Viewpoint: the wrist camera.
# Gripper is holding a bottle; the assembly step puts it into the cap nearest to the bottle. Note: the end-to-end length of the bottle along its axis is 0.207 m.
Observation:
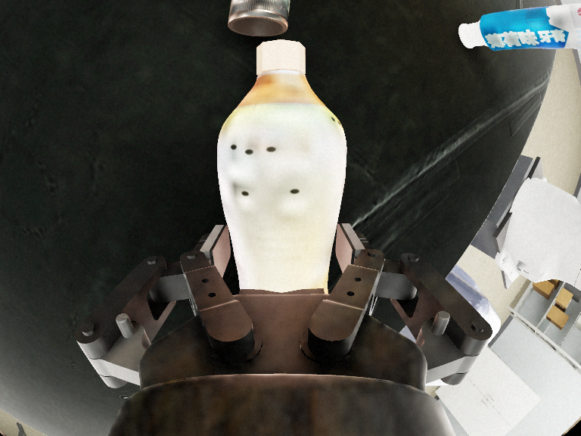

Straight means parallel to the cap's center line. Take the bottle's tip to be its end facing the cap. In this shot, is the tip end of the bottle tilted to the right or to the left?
It's tilted to the left.
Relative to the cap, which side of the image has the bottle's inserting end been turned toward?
Left
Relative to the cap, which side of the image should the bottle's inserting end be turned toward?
Right
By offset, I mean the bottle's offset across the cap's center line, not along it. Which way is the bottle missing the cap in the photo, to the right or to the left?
It's missing it to the right.
